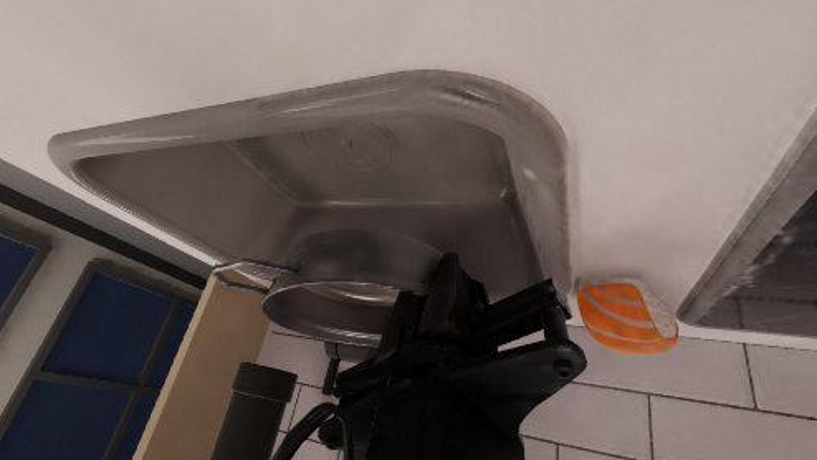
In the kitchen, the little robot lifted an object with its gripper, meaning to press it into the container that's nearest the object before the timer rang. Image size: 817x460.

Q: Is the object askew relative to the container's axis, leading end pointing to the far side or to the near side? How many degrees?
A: 7° to the far side
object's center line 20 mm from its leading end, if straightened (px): (362, 302)
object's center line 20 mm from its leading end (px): (367, 302)
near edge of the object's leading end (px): (386, 228)
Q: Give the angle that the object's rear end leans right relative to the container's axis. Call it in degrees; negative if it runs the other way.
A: +6
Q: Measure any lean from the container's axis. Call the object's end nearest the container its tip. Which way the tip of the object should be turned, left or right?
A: It should be turned to the right.
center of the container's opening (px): (318, 240)
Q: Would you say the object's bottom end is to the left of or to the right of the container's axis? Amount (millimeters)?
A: 30 mm right
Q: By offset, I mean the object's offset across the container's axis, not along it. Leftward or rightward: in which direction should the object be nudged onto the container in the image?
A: Leftward
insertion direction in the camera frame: [0.21, -0.89, 0.41]
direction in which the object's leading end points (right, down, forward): [0.07, -0.86, 0.50]
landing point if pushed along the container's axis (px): (373, 254)
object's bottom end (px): (371, 266)
